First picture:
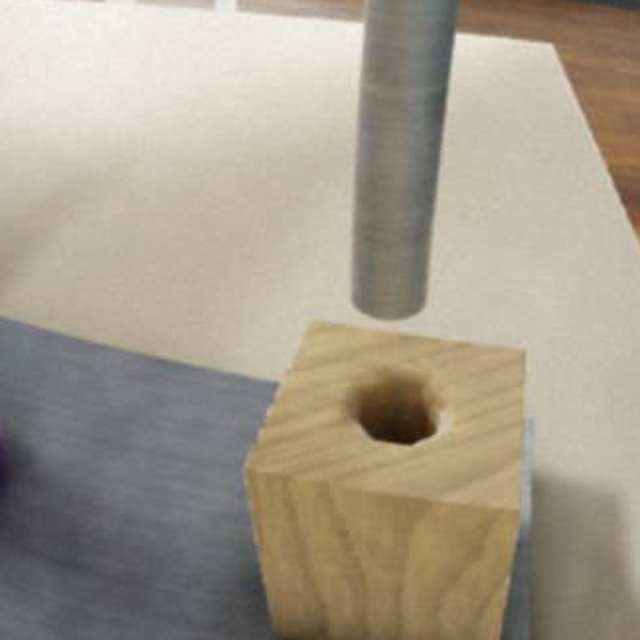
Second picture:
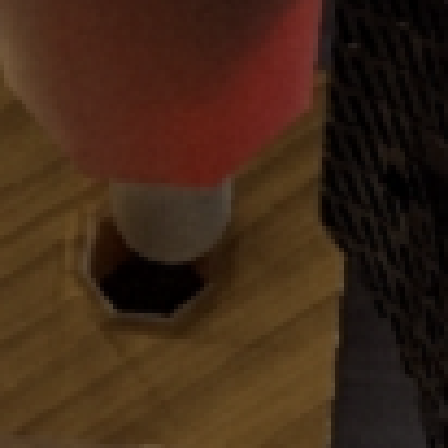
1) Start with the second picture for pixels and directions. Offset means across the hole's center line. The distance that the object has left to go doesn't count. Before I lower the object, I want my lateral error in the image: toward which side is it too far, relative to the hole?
The right.
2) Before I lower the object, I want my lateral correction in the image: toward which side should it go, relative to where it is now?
The left.
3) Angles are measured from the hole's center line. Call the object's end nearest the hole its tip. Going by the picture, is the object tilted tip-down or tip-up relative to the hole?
tip-down
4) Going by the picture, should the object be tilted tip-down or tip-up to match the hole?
tip-up
